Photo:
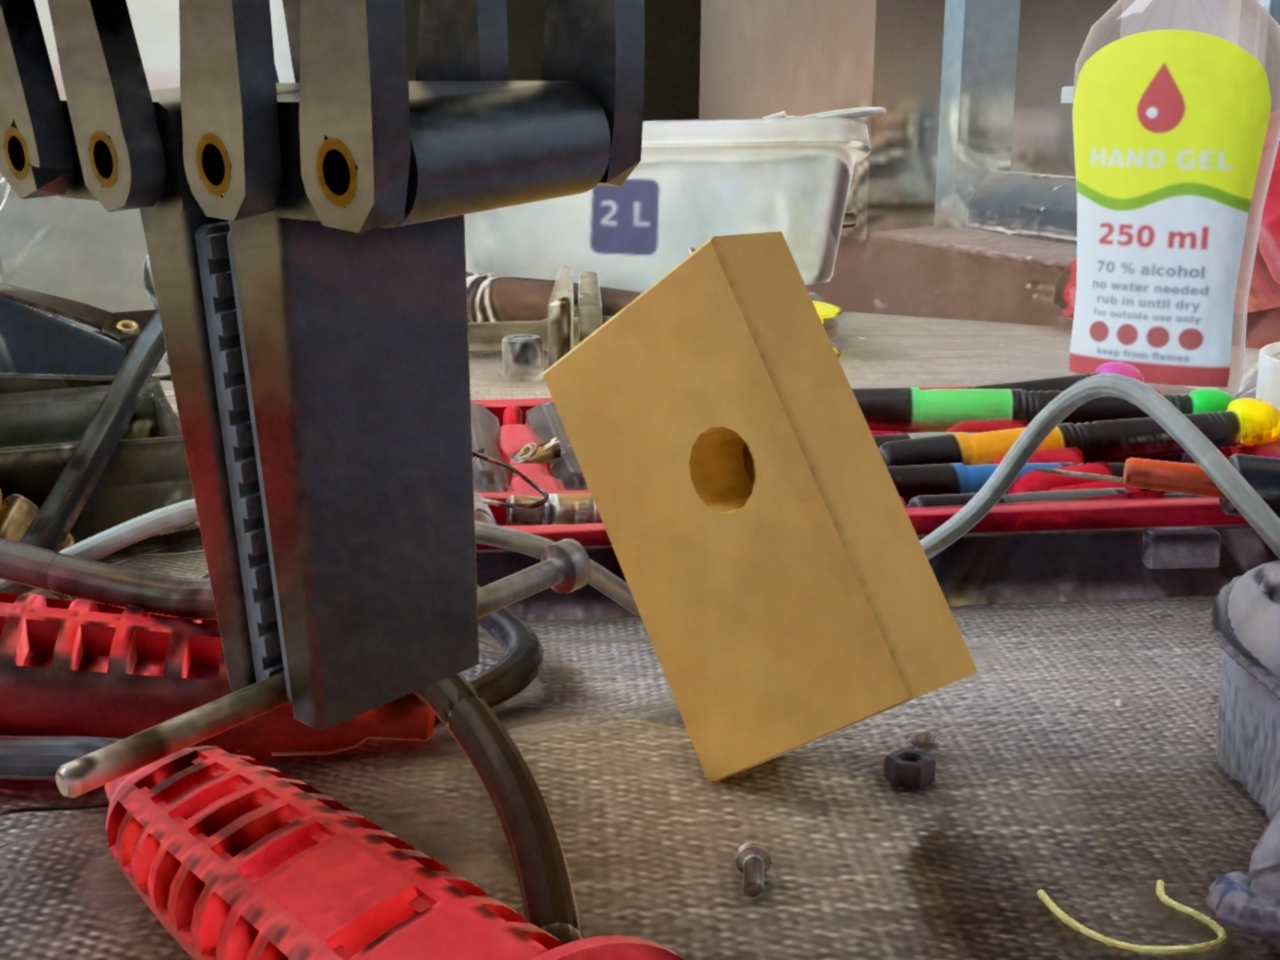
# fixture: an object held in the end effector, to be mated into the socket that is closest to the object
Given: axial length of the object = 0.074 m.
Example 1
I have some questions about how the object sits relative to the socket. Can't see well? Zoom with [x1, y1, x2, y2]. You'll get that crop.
[430, 340, 880, 790]
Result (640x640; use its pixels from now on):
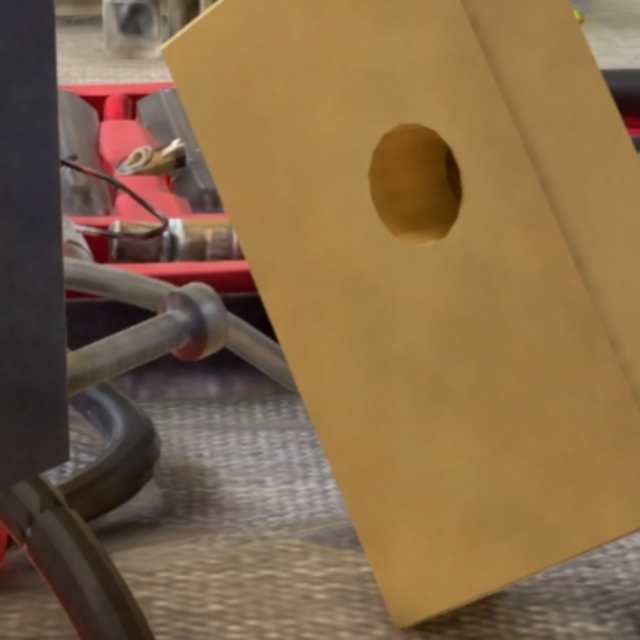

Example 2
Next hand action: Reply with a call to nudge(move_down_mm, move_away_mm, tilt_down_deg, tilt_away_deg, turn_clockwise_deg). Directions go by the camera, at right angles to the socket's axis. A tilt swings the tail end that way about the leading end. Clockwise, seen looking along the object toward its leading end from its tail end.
nudge(-7.7, -3.3, -7, -1, 0)
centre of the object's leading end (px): (210, 313)
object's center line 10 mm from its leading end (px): (130, 348)
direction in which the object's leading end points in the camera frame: [0.70, -0.28, 0.66]
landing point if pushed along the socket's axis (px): (409, 263)
